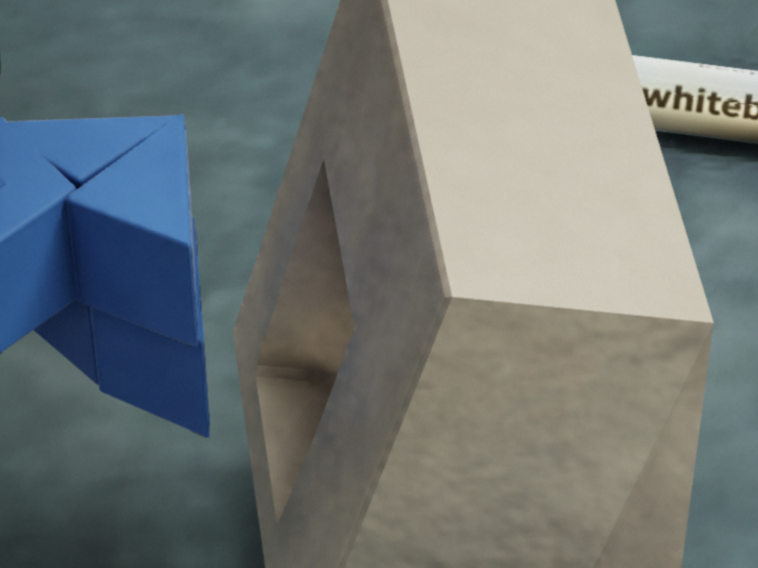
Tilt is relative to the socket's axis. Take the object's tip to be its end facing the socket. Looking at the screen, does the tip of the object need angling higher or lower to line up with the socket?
Lower

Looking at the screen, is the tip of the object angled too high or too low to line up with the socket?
Too high

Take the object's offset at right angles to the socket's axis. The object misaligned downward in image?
No

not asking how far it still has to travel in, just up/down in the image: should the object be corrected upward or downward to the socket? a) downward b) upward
a

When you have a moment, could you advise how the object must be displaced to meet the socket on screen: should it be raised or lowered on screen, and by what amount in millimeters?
Lowered, 10 mm

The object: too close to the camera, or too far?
Too far

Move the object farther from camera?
No

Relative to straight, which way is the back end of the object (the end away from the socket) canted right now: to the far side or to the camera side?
Far side

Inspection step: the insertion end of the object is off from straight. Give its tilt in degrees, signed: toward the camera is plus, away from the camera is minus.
12°
